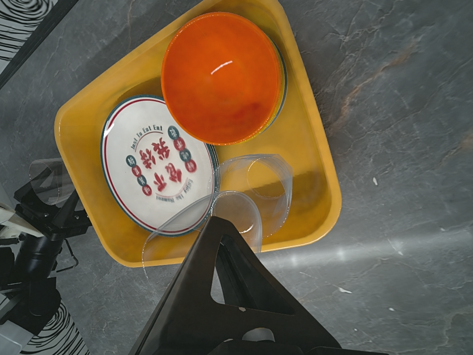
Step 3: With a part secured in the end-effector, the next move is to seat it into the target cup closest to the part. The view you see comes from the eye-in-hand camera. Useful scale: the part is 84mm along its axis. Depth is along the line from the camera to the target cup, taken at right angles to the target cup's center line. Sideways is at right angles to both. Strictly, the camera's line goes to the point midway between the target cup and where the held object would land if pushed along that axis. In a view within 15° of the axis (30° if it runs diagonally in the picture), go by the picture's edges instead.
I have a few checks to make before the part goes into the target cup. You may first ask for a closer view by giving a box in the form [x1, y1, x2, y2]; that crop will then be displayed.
[170, 120, 320, 270]
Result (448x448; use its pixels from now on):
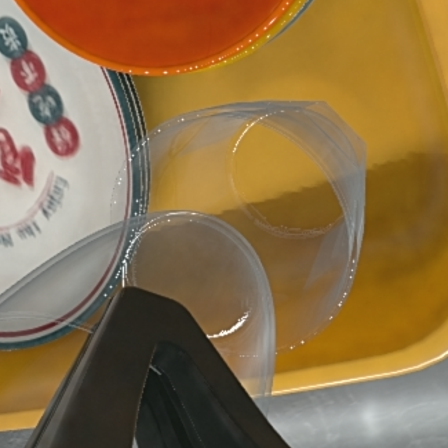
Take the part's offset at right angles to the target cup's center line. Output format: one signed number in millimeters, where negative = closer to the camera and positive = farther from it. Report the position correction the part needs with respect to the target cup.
-11.8
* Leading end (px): (193, 279)
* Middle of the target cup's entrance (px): (224, 239)
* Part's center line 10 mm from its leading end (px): (183, 295)
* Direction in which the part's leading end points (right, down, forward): [0.31, -0.34, 0.89]
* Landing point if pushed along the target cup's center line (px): (206, 265)
